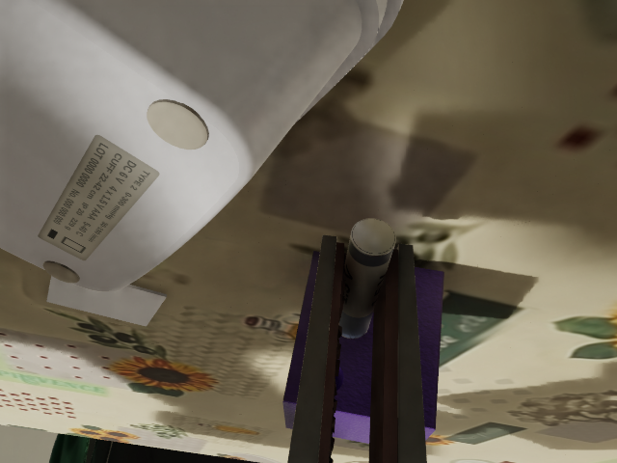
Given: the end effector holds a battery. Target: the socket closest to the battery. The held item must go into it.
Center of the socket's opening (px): [327, 376]
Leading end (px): [350, 324]
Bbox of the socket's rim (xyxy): [310, 360, 343, 393]
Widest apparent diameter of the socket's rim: 33 px
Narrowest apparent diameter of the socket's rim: 32 px
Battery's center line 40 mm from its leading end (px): [371, 245]
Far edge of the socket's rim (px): [329, 360]
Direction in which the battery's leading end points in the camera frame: [-0.05, 0.59, 0.81]
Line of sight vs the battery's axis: 27°
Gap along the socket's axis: 3.0 cm
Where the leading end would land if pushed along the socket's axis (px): [344, 359]
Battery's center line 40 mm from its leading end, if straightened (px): [363, 257]
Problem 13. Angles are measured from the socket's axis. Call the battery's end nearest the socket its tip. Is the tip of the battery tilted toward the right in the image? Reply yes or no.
no
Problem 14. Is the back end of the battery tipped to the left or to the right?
right
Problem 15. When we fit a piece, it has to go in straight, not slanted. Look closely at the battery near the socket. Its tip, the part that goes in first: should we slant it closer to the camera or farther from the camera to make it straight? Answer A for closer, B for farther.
B
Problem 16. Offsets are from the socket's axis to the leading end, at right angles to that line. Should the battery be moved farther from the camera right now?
No
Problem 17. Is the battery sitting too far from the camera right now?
Yes
